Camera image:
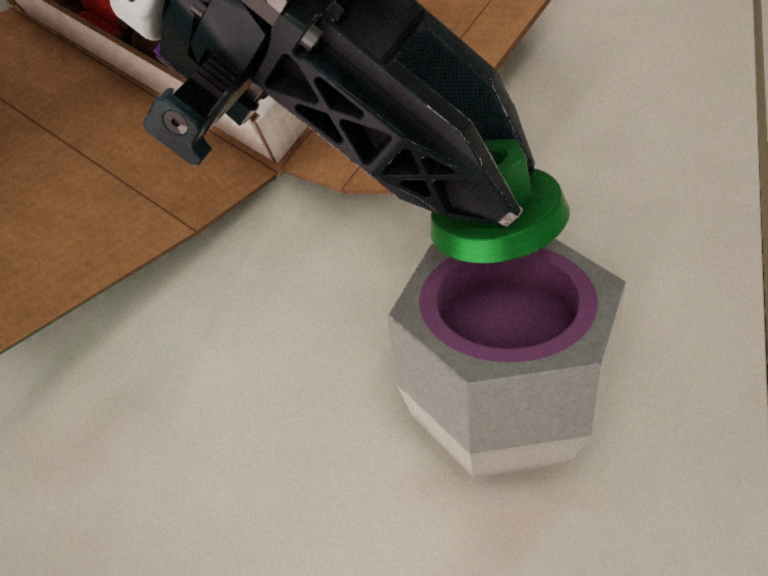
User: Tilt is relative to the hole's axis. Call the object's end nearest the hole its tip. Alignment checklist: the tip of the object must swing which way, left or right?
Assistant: left

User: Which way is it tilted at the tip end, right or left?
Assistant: right

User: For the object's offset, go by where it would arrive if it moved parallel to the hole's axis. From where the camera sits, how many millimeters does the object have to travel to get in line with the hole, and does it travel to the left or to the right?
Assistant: 2.6 mm, to the right

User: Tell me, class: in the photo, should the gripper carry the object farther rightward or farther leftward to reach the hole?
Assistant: It should carry it farther rightward.

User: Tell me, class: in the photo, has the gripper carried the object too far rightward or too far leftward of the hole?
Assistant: It has carried it too far leftward.

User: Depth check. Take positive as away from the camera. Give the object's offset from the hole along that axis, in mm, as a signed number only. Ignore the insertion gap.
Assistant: +11.4

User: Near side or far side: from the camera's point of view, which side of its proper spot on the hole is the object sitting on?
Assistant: Far side

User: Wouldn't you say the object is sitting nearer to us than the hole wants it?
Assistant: No
